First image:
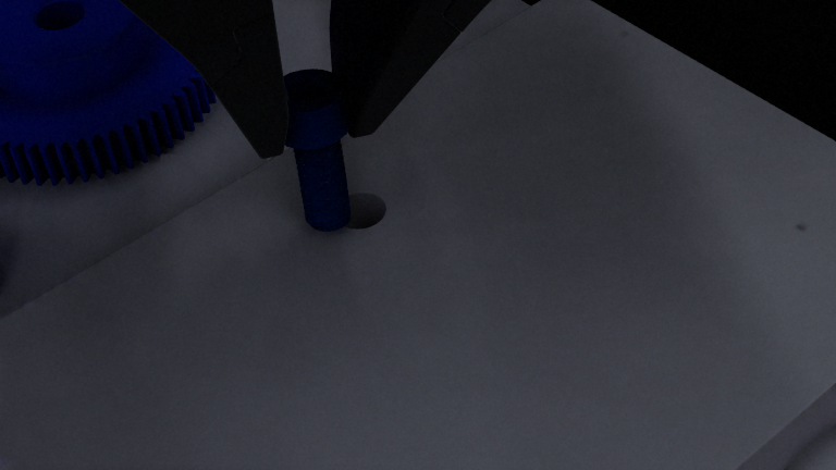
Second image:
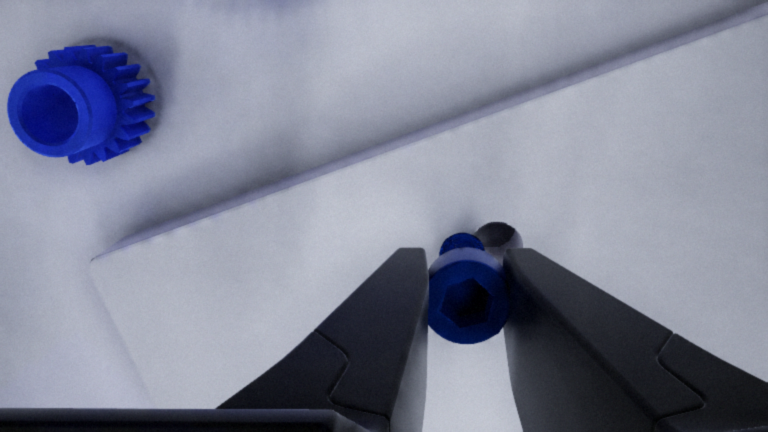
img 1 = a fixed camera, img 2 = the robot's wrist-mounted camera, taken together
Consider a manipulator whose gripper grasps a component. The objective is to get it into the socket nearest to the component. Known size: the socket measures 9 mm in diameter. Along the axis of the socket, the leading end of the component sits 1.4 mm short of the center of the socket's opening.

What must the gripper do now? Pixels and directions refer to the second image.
Swing the component's rear end 4 degrees to the far side, pivoting on its leading end. Move the component 6.2 mm right. Then guide it straight in.
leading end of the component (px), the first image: (328, 217)
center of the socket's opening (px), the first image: (360, 209)
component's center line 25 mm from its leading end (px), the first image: (309, 104)
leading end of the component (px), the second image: (462, 254)
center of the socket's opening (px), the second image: (496, 247)
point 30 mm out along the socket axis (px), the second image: (509, 313)
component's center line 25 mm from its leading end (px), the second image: (467, 297)
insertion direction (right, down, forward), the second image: [0.09, -0.27, 0.96]
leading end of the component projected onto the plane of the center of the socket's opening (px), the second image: (462, 251)
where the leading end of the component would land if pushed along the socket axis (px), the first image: (329, 222)
